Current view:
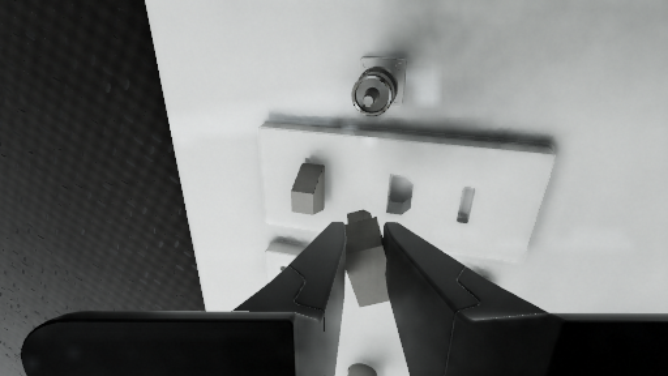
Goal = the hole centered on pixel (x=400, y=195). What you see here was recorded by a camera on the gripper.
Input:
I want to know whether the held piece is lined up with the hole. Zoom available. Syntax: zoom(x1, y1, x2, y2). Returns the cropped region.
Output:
zoom(290, 160, 450, 320)
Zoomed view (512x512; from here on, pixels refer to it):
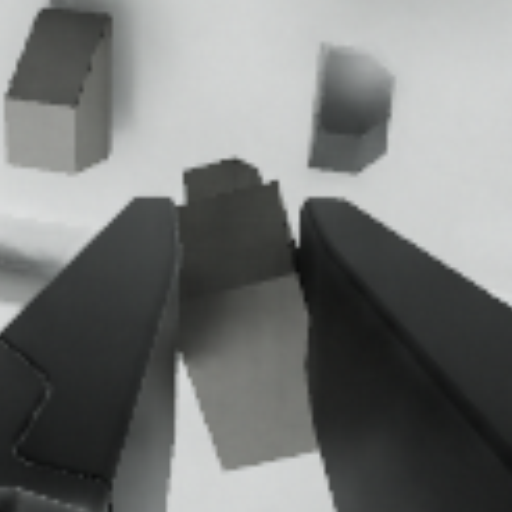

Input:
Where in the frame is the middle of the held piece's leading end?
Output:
[237, 222]

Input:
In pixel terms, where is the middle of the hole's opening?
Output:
[352, 111]

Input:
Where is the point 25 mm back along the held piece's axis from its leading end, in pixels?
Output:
[257, 371]

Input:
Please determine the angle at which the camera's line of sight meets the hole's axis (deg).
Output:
27°

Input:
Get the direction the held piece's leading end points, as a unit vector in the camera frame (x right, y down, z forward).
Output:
[0.00, -0.45, 0.89]

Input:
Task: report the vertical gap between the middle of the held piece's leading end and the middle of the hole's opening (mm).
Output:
27.8 mm

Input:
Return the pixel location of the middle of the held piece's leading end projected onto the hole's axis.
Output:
[332, 226]

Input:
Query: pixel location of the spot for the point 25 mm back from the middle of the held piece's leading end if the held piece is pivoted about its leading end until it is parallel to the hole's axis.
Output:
[192, 365]

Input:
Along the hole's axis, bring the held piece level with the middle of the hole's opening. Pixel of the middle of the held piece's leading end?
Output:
[271, 110]

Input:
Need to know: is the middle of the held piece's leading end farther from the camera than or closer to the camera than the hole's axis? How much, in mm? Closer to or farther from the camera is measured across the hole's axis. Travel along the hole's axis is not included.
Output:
Farther, 2.7 mm

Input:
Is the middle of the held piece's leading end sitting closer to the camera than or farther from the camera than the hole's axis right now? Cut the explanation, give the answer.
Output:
Farther

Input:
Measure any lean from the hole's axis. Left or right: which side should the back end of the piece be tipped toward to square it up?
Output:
Left
